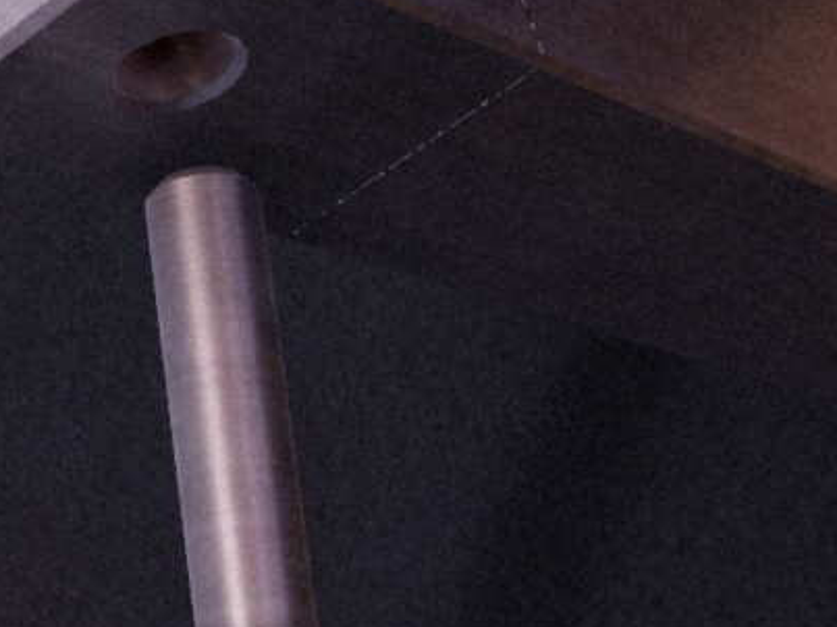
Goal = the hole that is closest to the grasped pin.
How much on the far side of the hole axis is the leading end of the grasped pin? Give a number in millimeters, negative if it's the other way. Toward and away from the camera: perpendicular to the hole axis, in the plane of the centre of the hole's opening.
6
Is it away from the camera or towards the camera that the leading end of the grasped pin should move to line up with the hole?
towards
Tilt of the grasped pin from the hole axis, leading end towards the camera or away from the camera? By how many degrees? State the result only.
towards, 1°
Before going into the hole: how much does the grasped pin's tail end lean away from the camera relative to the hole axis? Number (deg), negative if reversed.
1
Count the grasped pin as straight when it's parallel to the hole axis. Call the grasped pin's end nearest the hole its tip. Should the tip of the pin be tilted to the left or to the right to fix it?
The tip should be tilted to the left.
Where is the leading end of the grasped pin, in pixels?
(201, 184)
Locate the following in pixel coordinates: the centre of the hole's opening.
(175, 70)
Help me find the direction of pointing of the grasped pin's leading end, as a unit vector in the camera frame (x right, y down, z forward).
[-0.14, -0.95, 0.29]
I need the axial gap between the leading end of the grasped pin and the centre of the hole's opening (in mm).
4 mm
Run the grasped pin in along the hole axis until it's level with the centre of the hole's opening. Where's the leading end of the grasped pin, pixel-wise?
(182, 125)
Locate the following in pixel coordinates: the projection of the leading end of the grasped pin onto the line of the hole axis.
(194, 131)
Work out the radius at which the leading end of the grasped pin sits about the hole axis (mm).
6 mm
